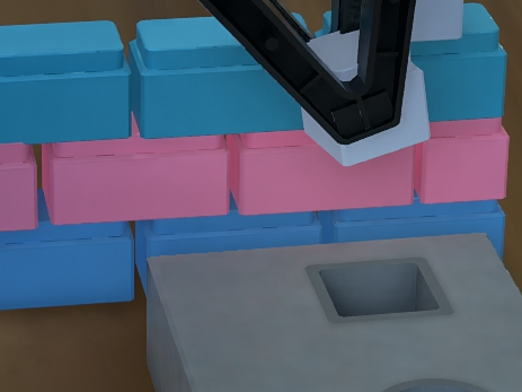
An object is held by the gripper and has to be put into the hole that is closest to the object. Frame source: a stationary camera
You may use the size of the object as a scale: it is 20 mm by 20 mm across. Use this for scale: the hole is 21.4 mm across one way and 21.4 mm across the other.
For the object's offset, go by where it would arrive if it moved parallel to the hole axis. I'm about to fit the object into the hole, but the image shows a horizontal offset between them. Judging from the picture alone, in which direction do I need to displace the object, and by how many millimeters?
Right, 3.5 mm.
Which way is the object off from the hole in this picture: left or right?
left
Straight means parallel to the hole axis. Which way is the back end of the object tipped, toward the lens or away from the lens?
Toward the lens
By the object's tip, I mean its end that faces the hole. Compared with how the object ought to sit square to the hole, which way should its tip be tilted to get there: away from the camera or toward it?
Toward it
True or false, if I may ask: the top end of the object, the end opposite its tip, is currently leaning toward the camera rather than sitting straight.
True
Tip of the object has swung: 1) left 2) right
2
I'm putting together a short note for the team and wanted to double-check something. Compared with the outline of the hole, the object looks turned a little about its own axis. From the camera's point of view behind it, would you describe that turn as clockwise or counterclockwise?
Counterclockwise
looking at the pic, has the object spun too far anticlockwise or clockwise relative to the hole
anticlockwise
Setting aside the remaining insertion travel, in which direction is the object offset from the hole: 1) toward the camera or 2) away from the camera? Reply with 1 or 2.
2
